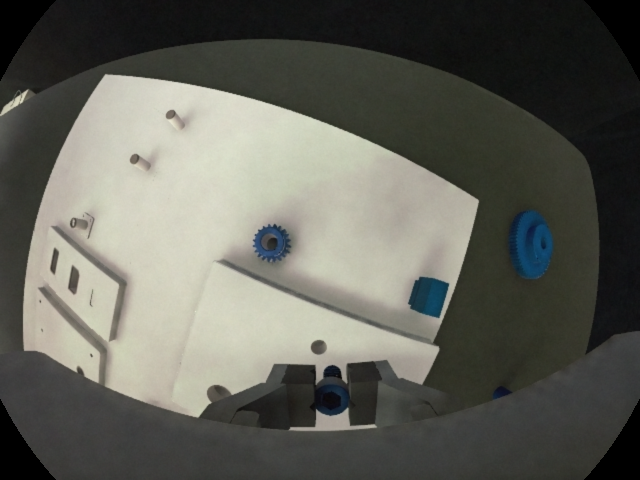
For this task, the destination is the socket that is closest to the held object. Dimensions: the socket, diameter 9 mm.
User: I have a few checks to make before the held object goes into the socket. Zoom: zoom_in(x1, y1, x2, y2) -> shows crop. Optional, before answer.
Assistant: zoom_in(250, 320, 370, 440)
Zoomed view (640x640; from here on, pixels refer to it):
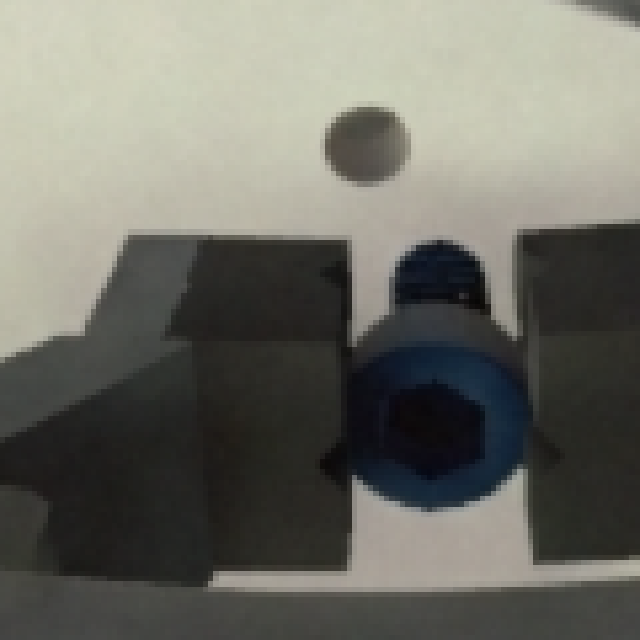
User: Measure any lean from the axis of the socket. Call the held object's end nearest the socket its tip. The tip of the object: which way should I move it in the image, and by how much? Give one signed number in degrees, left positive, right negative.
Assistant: 6°
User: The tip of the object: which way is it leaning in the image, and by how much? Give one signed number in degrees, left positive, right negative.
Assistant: -6°
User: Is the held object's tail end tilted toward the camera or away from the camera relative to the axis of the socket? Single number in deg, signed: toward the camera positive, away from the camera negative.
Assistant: 7
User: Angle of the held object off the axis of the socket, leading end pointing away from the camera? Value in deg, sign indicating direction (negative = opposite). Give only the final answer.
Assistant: 7
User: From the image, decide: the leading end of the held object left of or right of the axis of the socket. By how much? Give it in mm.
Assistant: right, 3.6 mm
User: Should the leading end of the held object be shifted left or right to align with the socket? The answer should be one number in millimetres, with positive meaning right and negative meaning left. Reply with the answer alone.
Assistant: -3.6
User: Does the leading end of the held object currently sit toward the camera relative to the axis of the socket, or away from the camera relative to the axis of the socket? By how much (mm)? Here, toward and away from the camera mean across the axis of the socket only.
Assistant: away, 0.8 mm
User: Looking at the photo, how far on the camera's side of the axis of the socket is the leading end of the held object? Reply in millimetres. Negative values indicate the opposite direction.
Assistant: -0.8
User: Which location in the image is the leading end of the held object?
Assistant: (439, 282)
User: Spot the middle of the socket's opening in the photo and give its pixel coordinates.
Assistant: (368, 145)
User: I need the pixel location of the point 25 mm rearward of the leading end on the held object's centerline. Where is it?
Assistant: (435, 409)
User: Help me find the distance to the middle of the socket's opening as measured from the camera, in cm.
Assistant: 14.5 cm
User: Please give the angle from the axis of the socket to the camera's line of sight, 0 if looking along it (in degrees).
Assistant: 21 deg
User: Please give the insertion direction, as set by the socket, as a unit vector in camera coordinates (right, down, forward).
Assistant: [-0.07, 0.08, 0.99]
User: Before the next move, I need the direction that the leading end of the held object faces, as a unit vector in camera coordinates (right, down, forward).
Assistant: [0.06, 0.18, 0.98]
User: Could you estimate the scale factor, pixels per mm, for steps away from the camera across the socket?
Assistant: 8.5
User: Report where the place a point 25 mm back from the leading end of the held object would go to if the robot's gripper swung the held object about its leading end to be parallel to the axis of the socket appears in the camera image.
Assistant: (483, 439)
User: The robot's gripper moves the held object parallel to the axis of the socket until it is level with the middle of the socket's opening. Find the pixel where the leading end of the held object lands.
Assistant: (402, 145)
